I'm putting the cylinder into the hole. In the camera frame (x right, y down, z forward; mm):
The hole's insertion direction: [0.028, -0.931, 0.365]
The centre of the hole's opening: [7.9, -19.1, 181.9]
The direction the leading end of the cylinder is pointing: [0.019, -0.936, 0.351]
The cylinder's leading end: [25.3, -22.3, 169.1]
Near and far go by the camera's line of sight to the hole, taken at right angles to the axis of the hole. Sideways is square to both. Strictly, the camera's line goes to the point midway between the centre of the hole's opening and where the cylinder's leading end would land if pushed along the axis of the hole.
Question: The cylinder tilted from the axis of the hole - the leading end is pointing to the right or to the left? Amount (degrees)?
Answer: Left, 0.4 degrees
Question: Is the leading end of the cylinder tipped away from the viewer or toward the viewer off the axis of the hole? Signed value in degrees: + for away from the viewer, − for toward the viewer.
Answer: -0.9
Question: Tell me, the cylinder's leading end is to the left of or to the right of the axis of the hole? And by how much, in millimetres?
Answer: Right, 18.6 mm
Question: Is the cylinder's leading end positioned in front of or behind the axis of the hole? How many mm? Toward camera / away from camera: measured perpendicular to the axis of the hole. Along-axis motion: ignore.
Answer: In front, 11.4 mm
